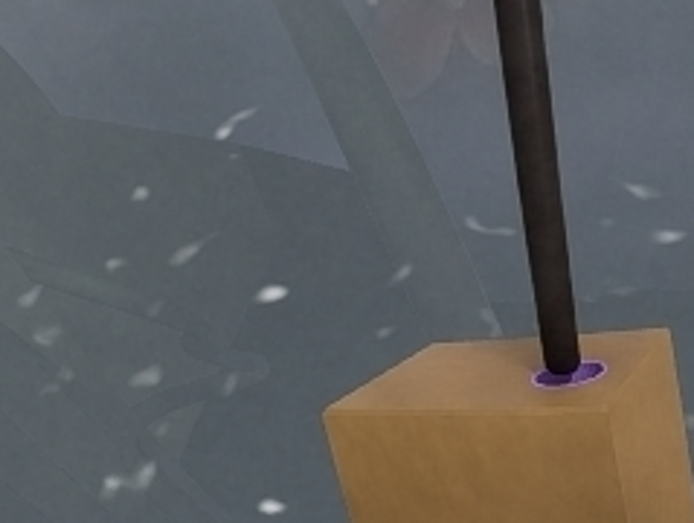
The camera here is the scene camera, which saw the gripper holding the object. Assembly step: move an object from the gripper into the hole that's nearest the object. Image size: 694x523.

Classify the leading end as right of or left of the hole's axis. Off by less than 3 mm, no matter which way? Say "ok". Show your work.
Leading end at (563, 372), hole at (569, 373)
Gap along the axis ≈ 0.1 mm
Pushed straight in, it lands at (563, 372)
Its miss has a component of 5.2 px left
Scale that way ≈ 10.29 px/mm
Offset = 5.2 / 10.29 = 0.5 mm
=> ok
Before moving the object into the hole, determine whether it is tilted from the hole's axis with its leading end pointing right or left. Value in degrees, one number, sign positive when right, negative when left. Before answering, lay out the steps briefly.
Leading end at (563, 372)
30 mm back along its center line: (524, 63)
If it were straight, that would be at (509, 65)
The difference has a component of 14.9 px right
At about 10.58 px/mm, that's 14.9 / 10.58 = 1.4 mm
Its rear end leans asin(1.4 / 30) = 3° that way, so its leading end points left
=> -3
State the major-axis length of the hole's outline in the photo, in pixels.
69 px
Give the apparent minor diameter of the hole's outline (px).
20 px
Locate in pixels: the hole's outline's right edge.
(603, 367)
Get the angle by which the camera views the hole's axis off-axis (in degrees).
73 deg
